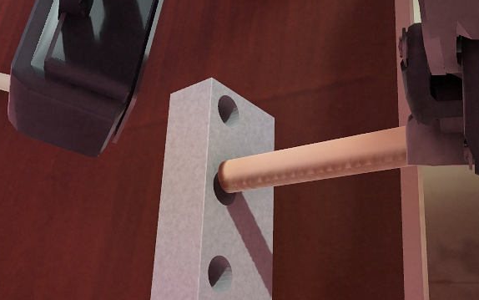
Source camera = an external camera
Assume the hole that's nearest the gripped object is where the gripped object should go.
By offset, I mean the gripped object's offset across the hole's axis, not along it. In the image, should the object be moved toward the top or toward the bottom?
Bottom

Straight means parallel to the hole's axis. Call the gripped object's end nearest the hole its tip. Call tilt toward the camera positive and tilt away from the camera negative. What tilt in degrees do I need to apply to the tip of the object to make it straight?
-2.9°

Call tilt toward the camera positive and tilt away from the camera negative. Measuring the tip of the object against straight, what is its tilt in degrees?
+2.9°

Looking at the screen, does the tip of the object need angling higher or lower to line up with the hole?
Lower

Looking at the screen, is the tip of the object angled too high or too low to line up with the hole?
Too high
